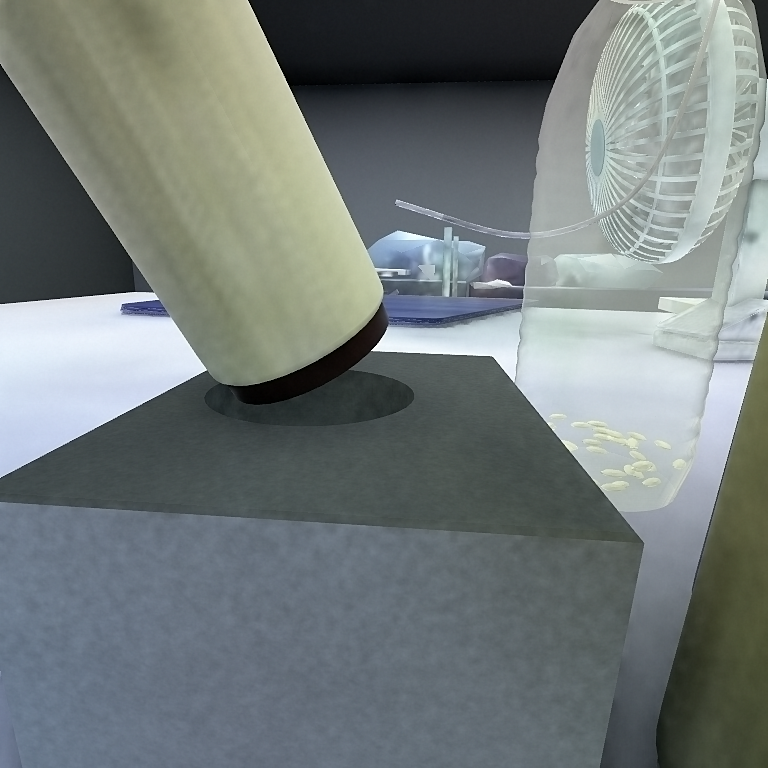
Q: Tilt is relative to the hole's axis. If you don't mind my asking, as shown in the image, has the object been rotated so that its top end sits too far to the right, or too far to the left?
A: Its top end sits 26.4° too far to the left.

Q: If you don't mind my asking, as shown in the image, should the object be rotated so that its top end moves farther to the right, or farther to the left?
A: Its top end should move 26.4° farther to the right.

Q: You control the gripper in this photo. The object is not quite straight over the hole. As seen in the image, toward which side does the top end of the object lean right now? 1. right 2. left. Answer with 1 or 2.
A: 2

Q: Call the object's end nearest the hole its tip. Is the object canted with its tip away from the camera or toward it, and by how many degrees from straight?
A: Tip away from the camera, 13.5°
